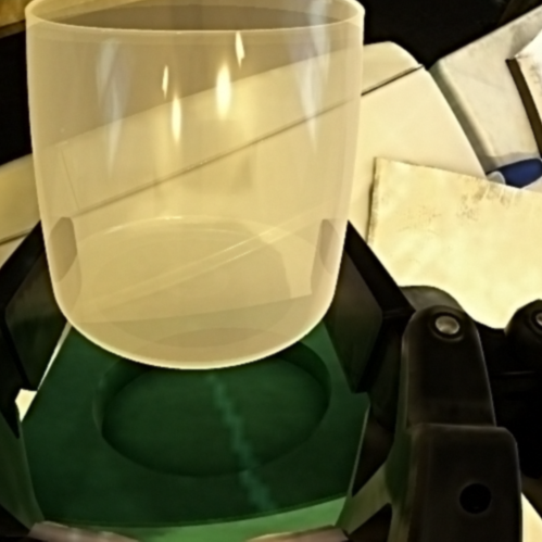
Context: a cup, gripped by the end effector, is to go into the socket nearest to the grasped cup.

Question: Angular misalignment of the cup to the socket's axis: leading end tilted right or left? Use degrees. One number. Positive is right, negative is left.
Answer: -6.8
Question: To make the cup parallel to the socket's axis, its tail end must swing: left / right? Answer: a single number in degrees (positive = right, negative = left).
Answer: -6.8
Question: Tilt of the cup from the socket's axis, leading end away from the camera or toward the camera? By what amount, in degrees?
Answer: away, 8.3 degrees
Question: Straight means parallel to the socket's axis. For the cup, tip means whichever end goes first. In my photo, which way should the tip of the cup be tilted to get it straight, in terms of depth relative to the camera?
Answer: Toward the camera
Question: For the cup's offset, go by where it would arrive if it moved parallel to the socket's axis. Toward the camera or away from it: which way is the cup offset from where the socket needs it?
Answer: Toward
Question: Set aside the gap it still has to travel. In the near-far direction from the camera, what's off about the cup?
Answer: It's too near the camera.
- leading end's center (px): (194, 281)
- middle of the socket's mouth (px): (210, 386)
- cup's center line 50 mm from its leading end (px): (194, 52)
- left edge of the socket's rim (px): (93, 394)
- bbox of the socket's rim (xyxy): [92, 327, 331, 475]
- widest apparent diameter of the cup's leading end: 267 px
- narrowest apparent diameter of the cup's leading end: 146 px
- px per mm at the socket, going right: 3.5
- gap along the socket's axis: 38.7 mm
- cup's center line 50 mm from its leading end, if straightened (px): (164, 58)
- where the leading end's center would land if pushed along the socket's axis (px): (212, 405)
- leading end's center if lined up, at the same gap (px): (193, 268)
